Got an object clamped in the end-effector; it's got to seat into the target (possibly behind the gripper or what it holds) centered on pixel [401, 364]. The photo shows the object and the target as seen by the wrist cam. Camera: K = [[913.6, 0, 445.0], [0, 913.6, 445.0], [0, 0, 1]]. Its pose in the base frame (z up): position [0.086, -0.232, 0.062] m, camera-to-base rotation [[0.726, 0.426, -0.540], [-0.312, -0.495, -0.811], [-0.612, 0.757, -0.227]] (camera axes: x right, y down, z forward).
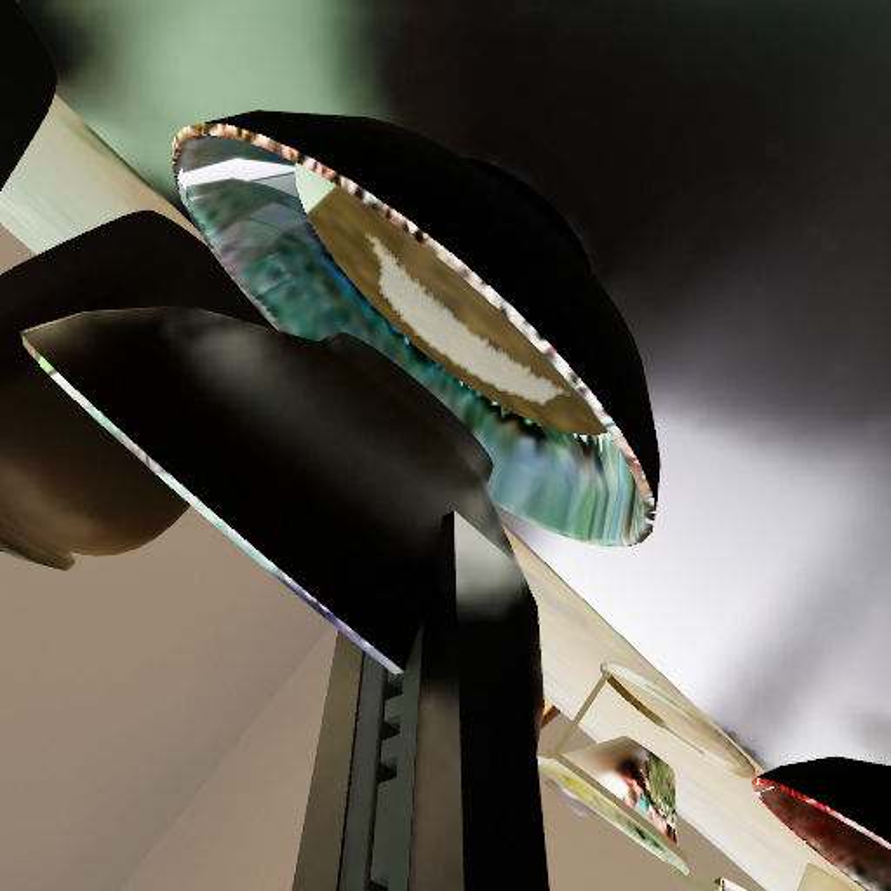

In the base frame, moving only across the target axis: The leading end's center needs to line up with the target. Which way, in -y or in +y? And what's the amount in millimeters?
-y, 1 mm
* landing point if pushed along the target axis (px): (432, 379)
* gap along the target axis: 4 mm
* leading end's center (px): (413, 402)
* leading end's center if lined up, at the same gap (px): (382, 386)
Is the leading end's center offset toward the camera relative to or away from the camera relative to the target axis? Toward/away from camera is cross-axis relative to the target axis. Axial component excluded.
toward
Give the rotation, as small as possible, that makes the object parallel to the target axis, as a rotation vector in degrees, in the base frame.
[-3, 4, 0]
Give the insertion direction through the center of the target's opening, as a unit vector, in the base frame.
[0.00, 0.00, -1.00]
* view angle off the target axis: 75 deg
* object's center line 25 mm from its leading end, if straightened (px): (296, 543)
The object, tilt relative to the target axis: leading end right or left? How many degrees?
right, 1 deg
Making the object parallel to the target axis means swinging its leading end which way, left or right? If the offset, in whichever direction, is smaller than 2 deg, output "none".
none
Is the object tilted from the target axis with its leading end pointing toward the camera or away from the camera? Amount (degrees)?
toward, 4 deg
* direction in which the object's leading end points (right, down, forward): [0.64, -0.75, 0.16]
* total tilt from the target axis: 4 deg
